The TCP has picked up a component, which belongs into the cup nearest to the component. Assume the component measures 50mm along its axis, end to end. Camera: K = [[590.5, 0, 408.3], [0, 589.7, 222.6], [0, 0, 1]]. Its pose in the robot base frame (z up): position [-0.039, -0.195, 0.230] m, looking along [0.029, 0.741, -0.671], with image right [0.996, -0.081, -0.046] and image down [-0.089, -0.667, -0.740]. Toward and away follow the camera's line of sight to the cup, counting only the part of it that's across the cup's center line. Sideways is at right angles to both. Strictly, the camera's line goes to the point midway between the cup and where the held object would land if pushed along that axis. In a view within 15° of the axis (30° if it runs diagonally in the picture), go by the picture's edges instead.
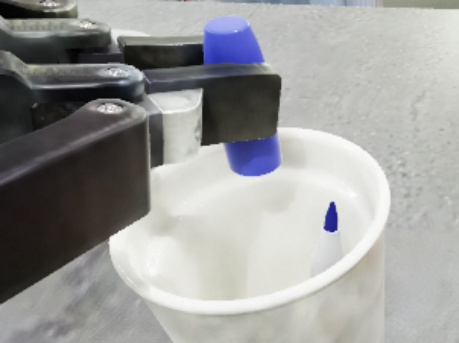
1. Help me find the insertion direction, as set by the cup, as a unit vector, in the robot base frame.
[0.00, 0.00, -1.00]
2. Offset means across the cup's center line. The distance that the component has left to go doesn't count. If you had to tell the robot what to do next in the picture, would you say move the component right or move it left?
I'd say move it left.
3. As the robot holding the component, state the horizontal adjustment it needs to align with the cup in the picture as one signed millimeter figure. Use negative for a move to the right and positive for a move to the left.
+5 mm
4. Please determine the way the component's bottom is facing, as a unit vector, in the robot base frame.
[-0.05, 0.04, -1.00]
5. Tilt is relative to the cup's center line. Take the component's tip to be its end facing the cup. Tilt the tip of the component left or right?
Right
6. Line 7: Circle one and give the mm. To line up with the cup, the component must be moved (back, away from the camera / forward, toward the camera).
Forward, toward the camera, 17 mm
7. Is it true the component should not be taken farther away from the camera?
Yes
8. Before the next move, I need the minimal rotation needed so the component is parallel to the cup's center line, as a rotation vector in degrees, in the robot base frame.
[-2, -3, 0]
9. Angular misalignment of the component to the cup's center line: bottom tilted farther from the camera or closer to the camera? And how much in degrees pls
Farther, 3 deg
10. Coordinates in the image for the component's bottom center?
(255, 161)
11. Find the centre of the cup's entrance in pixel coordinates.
(252, 201)
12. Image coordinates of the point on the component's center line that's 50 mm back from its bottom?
(226, 25)
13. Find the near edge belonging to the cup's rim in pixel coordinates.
(276, 291)
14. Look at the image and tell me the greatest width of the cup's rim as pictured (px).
266 px
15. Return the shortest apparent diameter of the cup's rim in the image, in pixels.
159 px
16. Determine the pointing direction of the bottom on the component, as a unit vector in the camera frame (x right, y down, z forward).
[-0.01, 0.72, 0.70]
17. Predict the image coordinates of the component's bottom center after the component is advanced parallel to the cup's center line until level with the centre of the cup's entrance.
(258, 170)
